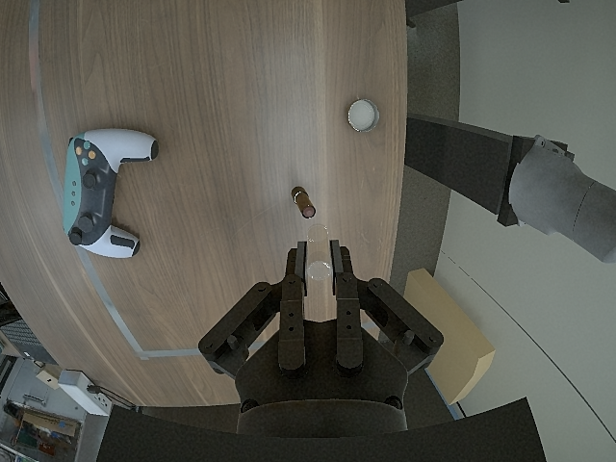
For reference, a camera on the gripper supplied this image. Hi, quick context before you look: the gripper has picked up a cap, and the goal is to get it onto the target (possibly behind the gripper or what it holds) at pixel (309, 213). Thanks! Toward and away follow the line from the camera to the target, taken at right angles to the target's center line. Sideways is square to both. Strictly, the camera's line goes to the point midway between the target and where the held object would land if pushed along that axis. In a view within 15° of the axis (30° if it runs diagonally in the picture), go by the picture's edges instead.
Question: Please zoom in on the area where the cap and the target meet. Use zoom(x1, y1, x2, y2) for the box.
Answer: zoom(270, 160, 370, 260)
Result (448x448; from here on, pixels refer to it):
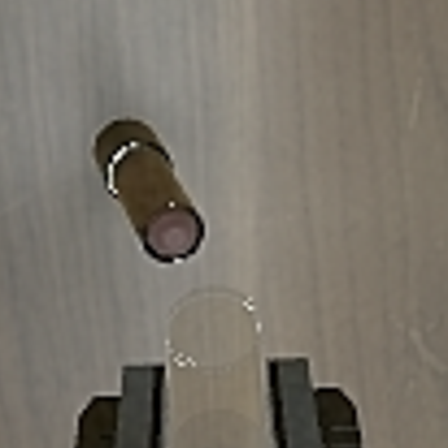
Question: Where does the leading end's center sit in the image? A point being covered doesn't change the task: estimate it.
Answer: (213, 326)
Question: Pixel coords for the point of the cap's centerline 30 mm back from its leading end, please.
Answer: (217, 416)
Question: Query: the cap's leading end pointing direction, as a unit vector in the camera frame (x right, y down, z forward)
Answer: [0.01, -0.50, 0.86]
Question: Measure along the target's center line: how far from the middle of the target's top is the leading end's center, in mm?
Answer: 46.7 mm
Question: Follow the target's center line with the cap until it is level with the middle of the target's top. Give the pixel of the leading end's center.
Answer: (162, 229)
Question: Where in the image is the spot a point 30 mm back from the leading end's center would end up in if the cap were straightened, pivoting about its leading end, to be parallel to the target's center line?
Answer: (257, 408)
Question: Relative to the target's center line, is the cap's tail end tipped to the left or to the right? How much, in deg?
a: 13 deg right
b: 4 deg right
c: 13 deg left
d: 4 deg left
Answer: c
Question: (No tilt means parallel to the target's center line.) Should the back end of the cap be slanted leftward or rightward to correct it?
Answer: It should be slanted rightward.
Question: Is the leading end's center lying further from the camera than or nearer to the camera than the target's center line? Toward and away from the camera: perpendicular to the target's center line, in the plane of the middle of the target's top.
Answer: nearer
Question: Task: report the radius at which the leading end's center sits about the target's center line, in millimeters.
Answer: 4.2 mm
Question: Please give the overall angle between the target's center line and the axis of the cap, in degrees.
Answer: 13 deg
